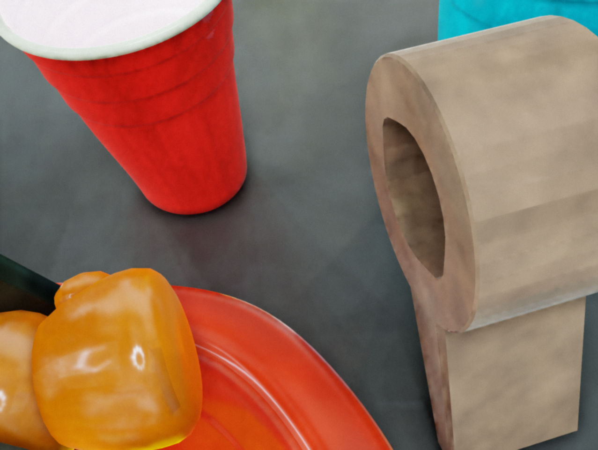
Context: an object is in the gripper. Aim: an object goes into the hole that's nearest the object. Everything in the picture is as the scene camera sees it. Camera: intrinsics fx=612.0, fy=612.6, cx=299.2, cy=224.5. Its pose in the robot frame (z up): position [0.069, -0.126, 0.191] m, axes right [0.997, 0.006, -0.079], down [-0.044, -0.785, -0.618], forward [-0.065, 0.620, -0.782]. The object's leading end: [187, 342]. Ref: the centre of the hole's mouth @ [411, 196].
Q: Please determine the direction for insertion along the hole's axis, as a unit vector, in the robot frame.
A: [0.96, 0.27, 0.00]
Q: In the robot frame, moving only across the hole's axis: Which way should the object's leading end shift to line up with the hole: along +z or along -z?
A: -z
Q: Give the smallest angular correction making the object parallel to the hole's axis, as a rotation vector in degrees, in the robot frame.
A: [-1, 2, 0]
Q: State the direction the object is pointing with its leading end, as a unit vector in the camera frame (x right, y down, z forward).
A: [0.96, -0.28, 0.07]
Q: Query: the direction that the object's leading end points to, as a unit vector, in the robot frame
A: [0.96, 0.27, 0.04]
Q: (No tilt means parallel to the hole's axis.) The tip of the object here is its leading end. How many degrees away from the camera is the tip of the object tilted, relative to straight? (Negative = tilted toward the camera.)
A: -2°
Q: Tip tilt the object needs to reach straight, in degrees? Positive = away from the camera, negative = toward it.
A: +2°
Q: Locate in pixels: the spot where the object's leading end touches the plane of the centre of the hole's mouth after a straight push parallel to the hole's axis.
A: [455, 266]
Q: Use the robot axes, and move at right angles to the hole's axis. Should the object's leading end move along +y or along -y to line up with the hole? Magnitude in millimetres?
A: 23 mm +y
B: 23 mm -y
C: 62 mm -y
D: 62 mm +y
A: A
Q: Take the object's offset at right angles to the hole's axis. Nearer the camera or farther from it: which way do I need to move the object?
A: Farther from it.
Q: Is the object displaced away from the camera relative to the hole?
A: No
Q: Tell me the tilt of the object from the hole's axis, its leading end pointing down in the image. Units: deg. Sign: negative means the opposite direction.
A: -1
